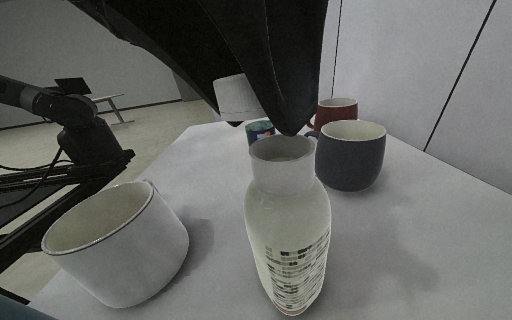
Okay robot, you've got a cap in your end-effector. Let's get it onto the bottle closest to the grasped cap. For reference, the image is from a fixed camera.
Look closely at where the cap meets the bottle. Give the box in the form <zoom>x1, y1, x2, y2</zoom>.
<zoom>200, 60, 350, 210</zoom>
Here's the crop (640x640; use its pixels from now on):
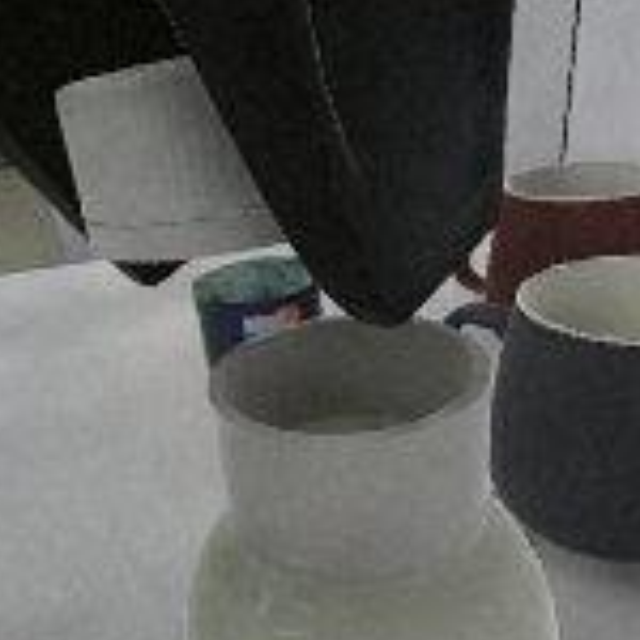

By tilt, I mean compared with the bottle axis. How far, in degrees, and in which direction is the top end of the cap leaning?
2° to the left

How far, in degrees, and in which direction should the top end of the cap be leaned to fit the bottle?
2° to the right

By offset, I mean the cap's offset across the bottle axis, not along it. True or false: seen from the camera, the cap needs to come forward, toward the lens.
True

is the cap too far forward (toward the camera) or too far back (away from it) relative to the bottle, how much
too far back, 11.2 mm

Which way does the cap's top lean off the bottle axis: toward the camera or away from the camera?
Away

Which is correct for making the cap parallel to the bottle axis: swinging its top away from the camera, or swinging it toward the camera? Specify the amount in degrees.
Toward, 4°
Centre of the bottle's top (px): [344, 367]
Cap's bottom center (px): [248, 215]
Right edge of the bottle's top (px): [488, 351]
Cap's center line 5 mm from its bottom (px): [241, 172]
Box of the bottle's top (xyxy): [206, 312, 491, 444]
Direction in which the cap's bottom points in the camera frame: [0.18, 0.88, 0.45]
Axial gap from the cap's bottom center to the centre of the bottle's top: 1.65 cm
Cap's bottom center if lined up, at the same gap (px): [334, 229]
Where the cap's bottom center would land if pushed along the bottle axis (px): [264, 338]
